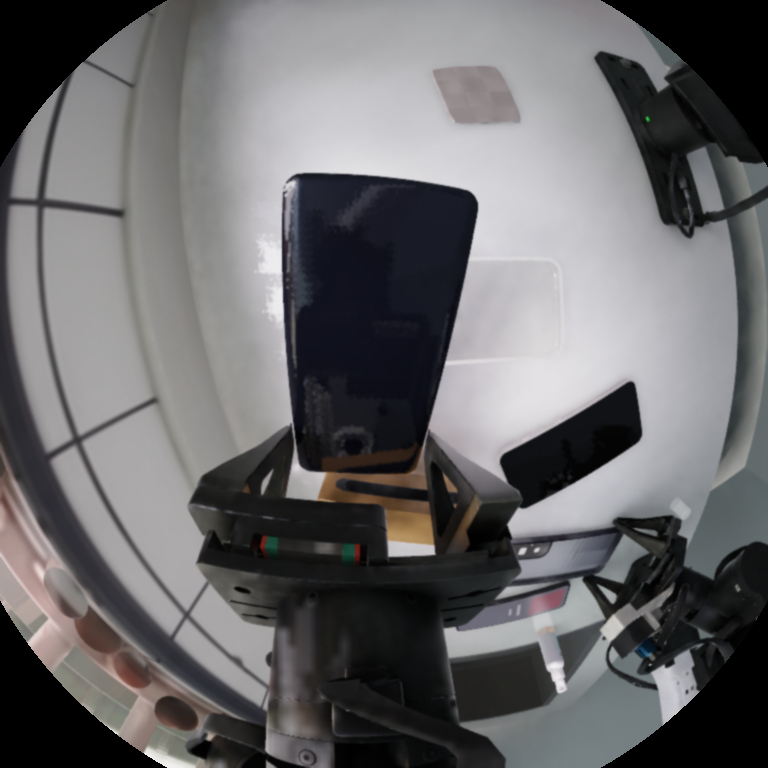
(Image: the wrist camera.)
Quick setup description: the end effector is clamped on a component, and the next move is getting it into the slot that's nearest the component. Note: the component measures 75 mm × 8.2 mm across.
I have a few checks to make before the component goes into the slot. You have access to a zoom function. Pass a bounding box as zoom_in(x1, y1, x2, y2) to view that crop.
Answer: zoom_in(110, 80, 580, 550)
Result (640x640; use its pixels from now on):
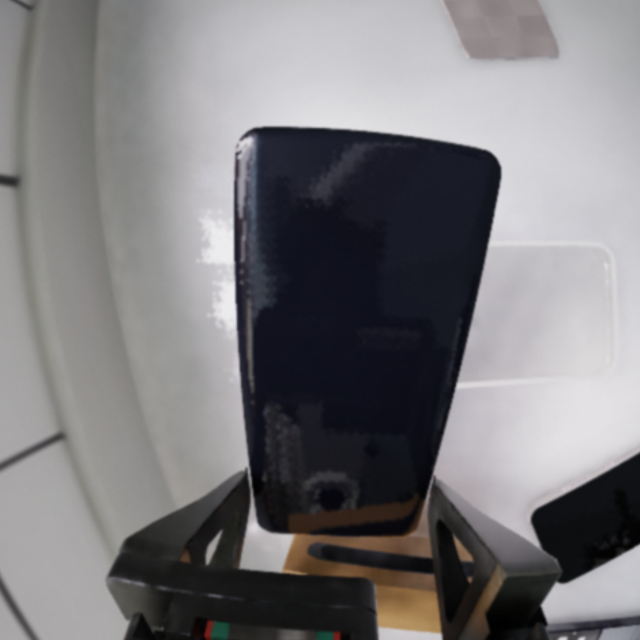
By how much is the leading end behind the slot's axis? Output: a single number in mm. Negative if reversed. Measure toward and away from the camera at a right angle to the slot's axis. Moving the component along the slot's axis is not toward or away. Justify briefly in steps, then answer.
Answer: Leading end at (337, 532), slot at (399, 562)
Gap along the axis ≈ 5.1 mm
Pushed straight in, it lands at (336, 539)
Its miss has a component of 14.8 px away from the viewer
Scale that way ≈ 1.57 px/mm
Offset = 14.8 / 1.57 = 9.4 mm
So: 9.4
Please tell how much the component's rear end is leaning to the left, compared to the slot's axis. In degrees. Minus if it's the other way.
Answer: -1
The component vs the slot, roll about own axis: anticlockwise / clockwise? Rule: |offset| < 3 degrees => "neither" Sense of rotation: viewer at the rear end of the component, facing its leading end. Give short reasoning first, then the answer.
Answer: Across its leading end, its midline runs from (265, 529) to (407, 534)
Matched to the slot, that would run from (268, 519) to (408, 543)
So it's rolled about 10° anticlockwise
So: Anticlockwise
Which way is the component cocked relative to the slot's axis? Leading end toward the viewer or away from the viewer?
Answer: Away
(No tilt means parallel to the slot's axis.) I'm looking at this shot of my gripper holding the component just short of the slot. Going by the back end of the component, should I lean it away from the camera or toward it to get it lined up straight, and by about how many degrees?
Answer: Away from the camera, 6°
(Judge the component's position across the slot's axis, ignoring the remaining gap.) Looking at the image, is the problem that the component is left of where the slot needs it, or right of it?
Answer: It's left of it.
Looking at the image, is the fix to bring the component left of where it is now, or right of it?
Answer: The fix is to bring it right.
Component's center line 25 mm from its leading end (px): (339, 497)
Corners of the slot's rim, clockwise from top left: (320, 543), (478, 562), (479, 577), (316, 558)
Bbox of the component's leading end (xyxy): [265, 523, 408, 539]
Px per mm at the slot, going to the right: 2.1
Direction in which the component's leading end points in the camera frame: [-0.10, 0.80, 0.59]
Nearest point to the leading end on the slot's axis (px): (401, 555)
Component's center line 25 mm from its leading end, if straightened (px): (339, 493)
